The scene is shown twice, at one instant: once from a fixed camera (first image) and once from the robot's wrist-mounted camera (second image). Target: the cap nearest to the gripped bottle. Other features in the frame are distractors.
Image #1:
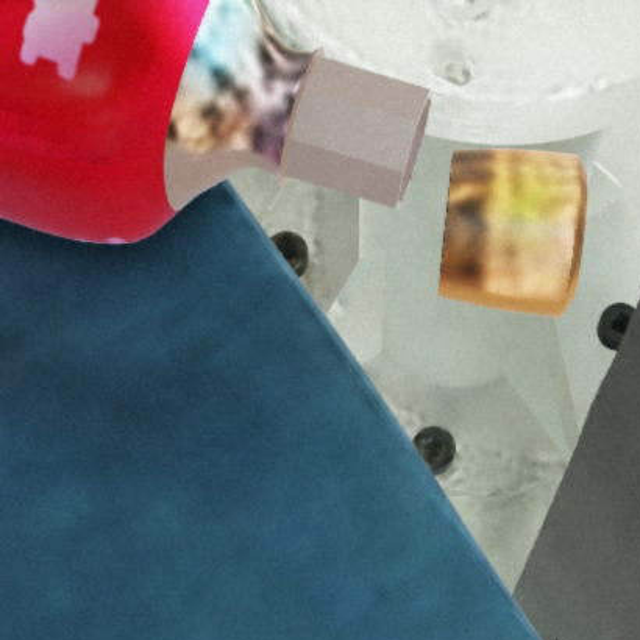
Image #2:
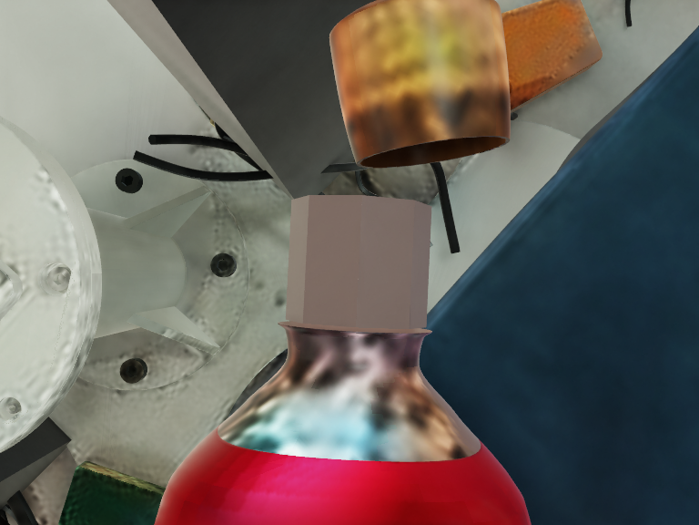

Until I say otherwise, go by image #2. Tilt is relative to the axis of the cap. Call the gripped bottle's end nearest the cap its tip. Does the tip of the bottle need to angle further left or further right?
Further left
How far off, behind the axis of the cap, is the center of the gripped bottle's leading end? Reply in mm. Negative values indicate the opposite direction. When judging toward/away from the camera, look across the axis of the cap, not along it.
-1.5
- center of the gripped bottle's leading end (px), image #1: (415, 150)
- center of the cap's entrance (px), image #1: (445, 223)
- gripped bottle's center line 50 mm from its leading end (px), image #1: (159, 73)
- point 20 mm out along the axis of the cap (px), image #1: (338, 211)
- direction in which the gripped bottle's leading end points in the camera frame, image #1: [0.96, 0.29, 0.04]
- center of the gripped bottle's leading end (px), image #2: (361, 202)
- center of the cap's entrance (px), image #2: (432, 153)
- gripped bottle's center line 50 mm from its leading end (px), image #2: (346, 484)
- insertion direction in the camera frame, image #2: [-0.14, -0.99, 0.02]
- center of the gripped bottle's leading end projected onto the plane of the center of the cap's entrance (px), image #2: (356, 163)
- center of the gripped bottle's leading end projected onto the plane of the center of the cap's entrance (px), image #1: (452, 154)
